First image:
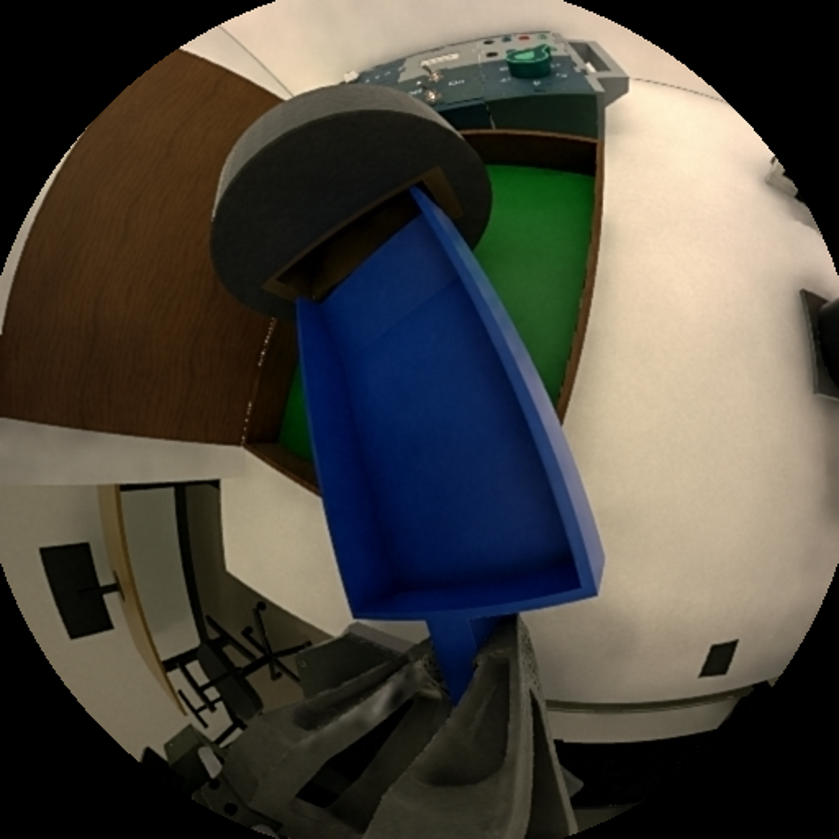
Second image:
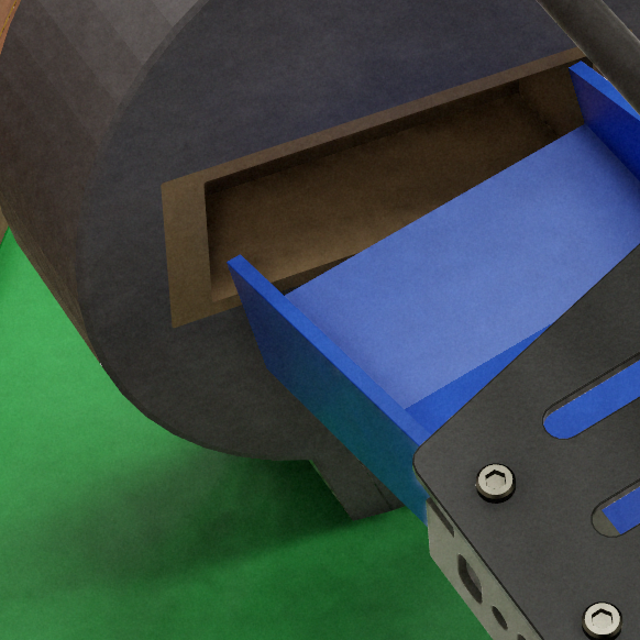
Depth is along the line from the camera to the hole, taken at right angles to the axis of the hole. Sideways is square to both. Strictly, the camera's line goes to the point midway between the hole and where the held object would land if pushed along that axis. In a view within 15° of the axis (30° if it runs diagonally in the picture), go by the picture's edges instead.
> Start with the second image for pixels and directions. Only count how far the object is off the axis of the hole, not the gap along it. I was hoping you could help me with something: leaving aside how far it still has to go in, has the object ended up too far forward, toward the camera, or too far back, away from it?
back
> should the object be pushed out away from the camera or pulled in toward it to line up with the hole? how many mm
pulled in toward the camera, 3.6 mm
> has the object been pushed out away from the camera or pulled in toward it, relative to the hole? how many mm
pushed out away from the camera, 3.6 mm
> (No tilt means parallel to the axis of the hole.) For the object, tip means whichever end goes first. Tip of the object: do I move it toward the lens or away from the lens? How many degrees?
Toward the lens, 7°
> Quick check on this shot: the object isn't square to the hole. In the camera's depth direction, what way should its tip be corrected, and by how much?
Toward the camera, 7°
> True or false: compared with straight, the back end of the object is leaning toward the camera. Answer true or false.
true
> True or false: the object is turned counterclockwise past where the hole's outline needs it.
True
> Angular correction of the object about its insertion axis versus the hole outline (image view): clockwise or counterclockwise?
clockwise
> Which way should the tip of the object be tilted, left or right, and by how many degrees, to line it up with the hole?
Right, 6 degrees
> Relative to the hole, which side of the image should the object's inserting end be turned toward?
Right
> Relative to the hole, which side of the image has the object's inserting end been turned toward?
Left
